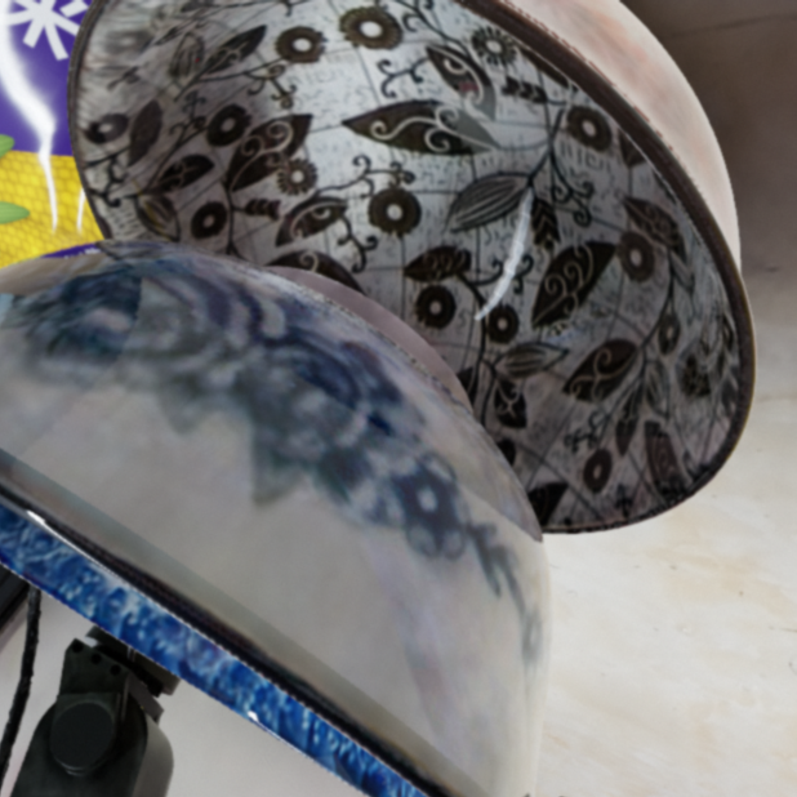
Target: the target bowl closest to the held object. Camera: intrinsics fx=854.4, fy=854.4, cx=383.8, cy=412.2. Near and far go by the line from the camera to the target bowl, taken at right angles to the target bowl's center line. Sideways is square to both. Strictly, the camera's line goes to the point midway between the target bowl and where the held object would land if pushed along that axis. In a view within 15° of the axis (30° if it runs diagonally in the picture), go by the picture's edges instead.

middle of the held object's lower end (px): (352, 365)
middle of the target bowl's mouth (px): (373, 311)
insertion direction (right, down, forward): [0.47, -0.73, 0.49]
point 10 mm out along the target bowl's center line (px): (343, 354)
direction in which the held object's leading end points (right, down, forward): [0.50, -0.77, 0.40]
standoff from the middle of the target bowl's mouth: 4.1 mm
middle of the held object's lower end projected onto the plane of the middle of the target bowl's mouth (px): (364, 348)
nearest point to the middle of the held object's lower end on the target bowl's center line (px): (361, 328)

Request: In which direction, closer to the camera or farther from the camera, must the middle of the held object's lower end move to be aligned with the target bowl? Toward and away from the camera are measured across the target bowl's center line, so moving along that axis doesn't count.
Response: closer

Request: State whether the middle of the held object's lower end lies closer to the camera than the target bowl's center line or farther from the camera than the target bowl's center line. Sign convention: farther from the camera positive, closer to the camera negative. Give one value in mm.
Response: 10.8

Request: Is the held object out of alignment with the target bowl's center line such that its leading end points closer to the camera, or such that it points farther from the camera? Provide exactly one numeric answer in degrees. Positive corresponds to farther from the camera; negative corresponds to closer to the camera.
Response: -6
